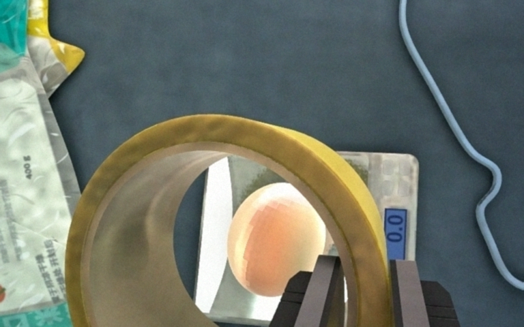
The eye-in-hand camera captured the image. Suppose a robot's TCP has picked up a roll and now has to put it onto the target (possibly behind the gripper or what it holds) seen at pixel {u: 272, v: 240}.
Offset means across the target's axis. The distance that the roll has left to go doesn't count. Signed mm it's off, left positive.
4.5 mm
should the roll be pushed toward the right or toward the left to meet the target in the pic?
toward the right
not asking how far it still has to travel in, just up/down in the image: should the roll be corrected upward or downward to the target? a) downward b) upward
b
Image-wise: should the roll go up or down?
Up
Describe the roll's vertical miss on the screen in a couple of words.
Too far down
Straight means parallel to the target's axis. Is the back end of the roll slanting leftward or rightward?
It slants leftward.
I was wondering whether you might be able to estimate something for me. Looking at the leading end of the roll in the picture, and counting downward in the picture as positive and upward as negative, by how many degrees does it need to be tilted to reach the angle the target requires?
+8°
